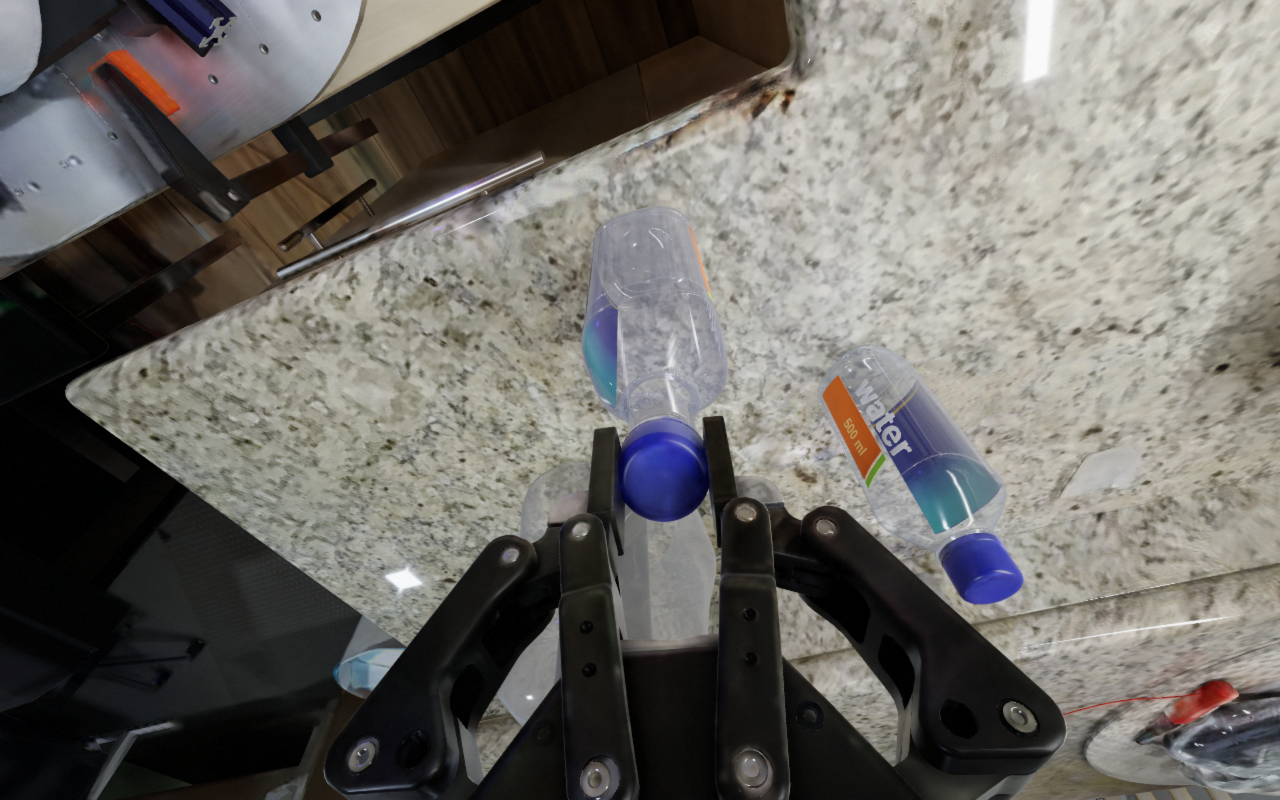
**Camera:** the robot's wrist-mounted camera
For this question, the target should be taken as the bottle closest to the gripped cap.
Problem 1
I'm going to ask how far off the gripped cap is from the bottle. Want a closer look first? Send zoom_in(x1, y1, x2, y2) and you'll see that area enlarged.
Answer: zoom_in(540, 400, 710, 570)
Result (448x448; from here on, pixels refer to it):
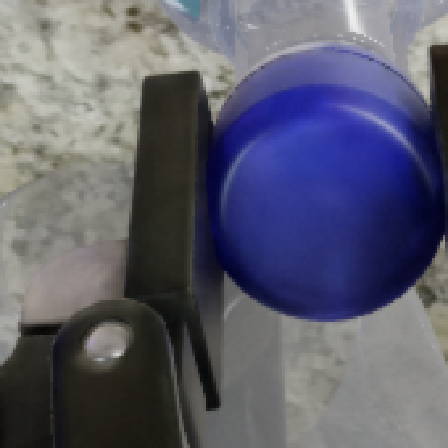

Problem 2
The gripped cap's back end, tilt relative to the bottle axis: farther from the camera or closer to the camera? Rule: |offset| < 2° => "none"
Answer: closer

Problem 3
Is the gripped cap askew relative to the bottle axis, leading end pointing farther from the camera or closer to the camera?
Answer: farther
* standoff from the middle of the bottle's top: 11 mm
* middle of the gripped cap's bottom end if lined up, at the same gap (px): [329, 154]
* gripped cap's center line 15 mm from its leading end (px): [324, 189]

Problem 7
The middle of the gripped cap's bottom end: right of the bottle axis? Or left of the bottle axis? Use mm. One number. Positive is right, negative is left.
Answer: 0

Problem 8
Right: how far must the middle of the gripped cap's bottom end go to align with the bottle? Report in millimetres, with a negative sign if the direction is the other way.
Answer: 0
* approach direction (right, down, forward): [-0.02, -0.61, 0.79]
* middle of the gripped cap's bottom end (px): [325, 152]
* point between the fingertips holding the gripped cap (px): [318, 113]
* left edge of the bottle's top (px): [234, 105]
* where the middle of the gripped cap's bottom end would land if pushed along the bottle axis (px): [320, 95]
